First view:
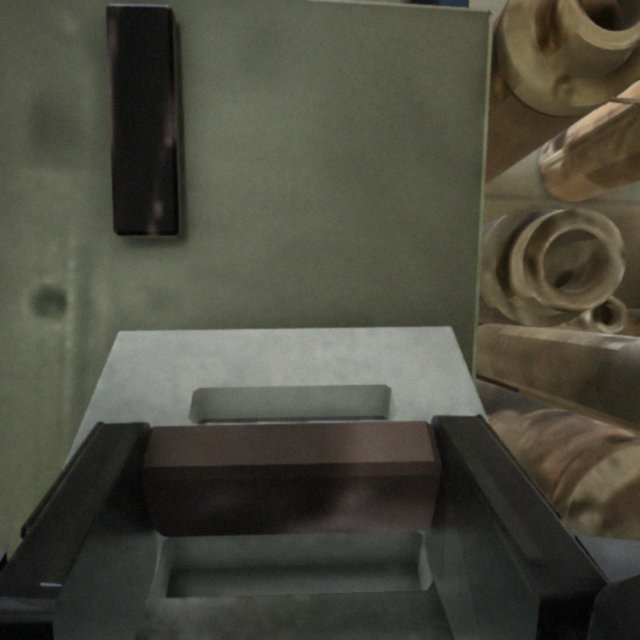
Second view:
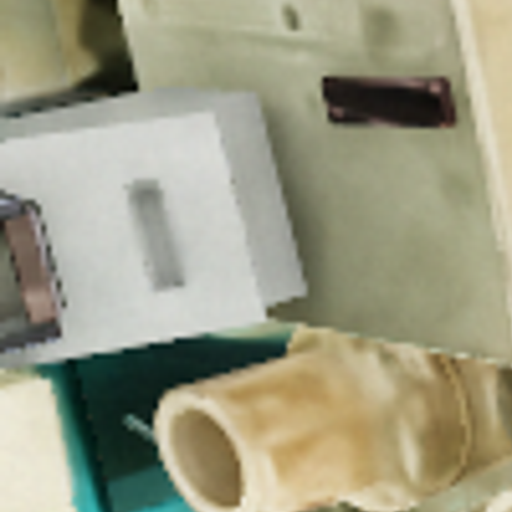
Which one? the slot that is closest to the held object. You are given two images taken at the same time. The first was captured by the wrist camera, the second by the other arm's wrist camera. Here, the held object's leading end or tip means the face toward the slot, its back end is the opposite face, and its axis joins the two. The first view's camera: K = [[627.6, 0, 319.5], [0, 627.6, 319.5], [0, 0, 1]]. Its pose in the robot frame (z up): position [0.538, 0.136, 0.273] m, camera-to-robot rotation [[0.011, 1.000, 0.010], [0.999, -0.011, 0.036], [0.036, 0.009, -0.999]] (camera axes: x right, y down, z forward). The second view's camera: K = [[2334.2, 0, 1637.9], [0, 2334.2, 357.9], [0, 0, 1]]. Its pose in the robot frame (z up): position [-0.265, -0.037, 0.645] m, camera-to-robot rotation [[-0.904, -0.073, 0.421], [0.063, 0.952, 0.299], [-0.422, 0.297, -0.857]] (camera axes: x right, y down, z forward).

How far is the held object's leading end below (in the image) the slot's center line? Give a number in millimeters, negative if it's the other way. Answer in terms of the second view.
0.3
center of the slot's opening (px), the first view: (294, 561)
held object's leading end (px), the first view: (295, 510)
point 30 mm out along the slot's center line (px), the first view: (291, 408)
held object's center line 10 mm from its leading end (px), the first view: (294, 464)
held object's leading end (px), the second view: (35, 262)
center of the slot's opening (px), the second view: (33, 255)
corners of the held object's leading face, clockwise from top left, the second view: (4, 210), (35, 206), (64, 313), (34, 318)
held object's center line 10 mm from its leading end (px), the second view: (31, 268)
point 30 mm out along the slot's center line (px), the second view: (31, 272)
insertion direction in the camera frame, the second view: [-0.54, -0.22, 0.81]
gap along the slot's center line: 10.7 mm
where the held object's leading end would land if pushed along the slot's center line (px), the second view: (35, 256)
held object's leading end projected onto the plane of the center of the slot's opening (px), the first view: (296, 558)
